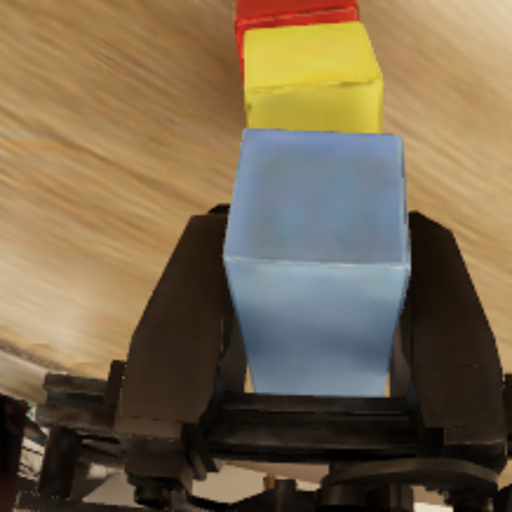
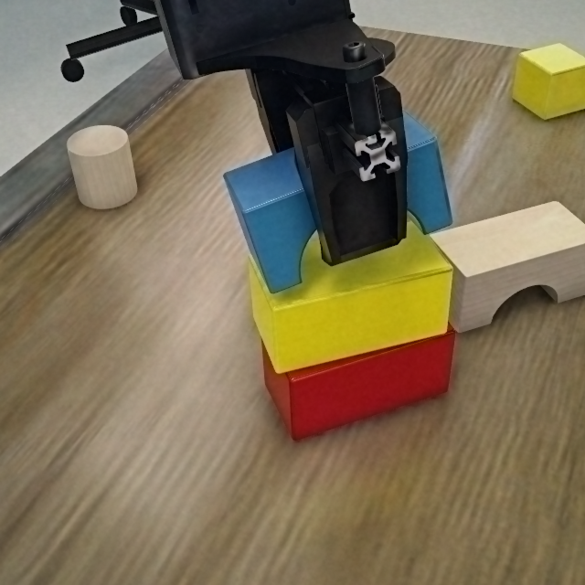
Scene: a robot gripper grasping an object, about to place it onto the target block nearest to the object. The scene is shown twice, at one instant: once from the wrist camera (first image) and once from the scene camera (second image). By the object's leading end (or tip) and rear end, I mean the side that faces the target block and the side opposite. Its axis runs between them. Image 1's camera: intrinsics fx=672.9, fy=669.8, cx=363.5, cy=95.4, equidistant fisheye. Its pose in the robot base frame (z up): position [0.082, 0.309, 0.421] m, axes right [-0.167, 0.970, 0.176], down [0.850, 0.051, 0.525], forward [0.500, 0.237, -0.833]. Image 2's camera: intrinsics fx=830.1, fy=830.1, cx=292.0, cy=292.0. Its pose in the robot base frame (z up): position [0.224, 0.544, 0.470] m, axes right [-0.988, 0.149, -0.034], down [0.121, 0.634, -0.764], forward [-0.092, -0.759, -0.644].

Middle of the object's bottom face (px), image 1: (322, 224)
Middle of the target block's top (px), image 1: (317, 197)
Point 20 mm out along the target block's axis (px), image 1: (329, 259)
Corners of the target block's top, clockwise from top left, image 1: (241, 89), (386, 79), (376, 279), (262, 290)
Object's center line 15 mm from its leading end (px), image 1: (320, 282)
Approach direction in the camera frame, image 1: [-0.18, -0.52, 0.83]
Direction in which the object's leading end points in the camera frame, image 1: [0.00, -0.68, 0.73]
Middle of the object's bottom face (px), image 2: (349, 238)
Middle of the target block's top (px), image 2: (349, 260)
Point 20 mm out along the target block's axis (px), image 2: (349, 208)
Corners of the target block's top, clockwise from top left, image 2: (246, 252), (417, 216), (455, 267), (271, 309)
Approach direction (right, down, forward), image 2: [0.03, 0.76, 0.64]
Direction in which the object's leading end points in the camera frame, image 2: [0.27, 0.80, 0.54]
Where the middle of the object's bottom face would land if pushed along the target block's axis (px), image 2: (348, 260)
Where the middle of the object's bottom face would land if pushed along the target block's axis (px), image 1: (317, 198)

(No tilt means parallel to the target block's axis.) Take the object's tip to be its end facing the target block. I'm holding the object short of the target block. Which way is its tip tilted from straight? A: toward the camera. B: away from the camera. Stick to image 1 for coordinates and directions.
A

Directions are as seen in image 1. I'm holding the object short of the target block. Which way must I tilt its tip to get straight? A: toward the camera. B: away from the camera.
B

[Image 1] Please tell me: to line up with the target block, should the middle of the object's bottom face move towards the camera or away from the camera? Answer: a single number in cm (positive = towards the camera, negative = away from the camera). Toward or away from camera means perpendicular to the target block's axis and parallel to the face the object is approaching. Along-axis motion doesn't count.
0.02

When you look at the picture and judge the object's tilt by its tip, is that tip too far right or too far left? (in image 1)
The tip is too far right.

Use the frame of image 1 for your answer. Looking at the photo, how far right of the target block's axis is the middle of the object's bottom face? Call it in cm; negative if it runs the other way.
0.01
